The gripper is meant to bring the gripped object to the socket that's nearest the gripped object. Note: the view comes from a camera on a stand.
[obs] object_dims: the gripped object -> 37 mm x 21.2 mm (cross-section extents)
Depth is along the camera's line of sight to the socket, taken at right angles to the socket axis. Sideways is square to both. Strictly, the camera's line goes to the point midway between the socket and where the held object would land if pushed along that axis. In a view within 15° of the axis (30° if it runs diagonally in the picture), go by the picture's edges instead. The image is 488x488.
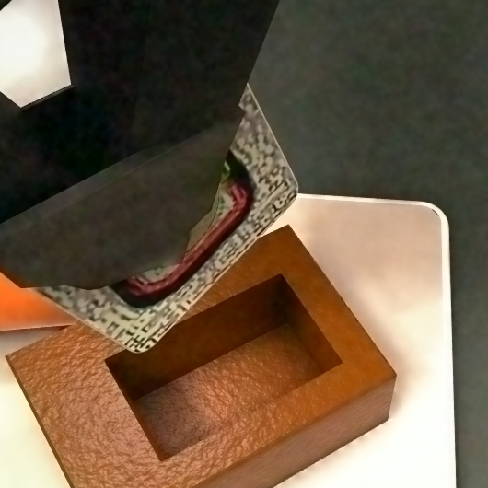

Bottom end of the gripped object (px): (182, 237)
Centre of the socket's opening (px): (225, 361)
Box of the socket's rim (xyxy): [103, 272, 343, 462]
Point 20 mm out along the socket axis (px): (209, 312)
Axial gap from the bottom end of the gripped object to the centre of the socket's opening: 37.9 mm
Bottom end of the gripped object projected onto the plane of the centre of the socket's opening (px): (218, 346)
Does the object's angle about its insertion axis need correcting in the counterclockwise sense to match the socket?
No.
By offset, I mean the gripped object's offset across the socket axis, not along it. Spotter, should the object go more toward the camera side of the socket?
Yes
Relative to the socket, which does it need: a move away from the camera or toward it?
toward
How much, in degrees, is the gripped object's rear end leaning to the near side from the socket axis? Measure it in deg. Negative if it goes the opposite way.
4
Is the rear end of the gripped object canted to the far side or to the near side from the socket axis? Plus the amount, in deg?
Near side, 4 degrees
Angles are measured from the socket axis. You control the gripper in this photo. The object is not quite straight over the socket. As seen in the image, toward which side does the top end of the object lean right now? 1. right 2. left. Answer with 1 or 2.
2
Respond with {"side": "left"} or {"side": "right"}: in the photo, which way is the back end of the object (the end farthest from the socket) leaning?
{"side": "left"}
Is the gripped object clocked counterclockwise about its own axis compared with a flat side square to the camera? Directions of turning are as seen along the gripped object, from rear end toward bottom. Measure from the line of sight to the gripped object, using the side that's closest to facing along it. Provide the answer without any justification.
Yes
